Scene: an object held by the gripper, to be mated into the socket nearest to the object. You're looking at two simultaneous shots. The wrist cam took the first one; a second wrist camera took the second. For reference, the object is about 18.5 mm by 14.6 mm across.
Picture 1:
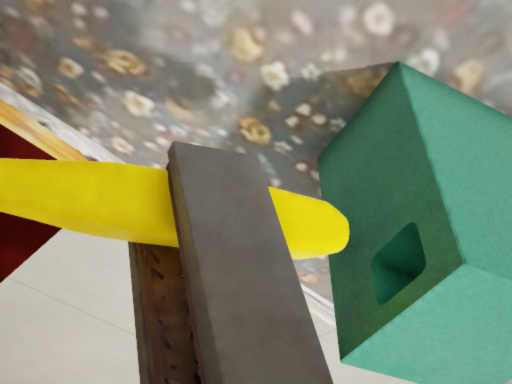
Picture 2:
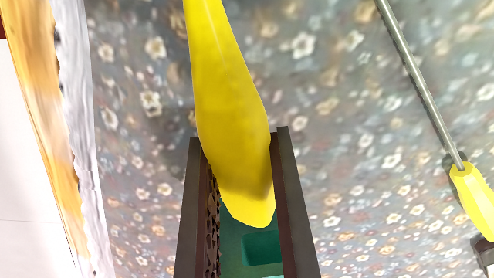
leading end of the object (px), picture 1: (333, 234)
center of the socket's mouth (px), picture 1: (396, 263)
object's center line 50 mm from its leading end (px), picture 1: (149, 206)
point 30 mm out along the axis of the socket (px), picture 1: (298, 229)
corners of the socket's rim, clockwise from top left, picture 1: (369, 259), (414, 217), (428, 268), (378, 309)
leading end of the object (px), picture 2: (255, 215)
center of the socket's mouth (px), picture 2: (263, 247)
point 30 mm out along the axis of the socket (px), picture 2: (255, 204)
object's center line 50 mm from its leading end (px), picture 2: (237, 145)
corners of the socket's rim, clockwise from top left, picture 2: (240, 234), (283, 228), (288, 261), (242, 267)
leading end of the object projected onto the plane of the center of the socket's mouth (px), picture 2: (260, 240)
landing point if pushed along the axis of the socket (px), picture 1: (391, 254)
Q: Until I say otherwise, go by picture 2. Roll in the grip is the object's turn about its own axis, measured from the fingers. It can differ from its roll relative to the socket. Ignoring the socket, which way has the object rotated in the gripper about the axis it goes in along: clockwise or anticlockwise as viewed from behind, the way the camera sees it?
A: clockwise
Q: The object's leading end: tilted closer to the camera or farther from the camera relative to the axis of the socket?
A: farther
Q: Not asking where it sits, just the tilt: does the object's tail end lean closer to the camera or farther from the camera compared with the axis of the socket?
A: closer
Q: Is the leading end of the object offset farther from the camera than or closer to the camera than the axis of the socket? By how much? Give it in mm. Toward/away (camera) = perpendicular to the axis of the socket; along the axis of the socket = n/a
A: farther, 4 mm
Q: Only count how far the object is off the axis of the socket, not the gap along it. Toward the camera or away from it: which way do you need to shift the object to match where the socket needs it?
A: Toward
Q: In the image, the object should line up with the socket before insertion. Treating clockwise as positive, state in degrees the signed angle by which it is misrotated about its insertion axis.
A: +26°
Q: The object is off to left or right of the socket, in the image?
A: Left
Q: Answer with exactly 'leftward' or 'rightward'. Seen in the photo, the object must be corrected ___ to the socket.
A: rightward
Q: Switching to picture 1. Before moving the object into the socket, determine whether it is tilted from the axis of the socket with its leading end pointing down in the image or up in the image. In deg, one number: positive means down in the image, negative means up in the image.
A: -9
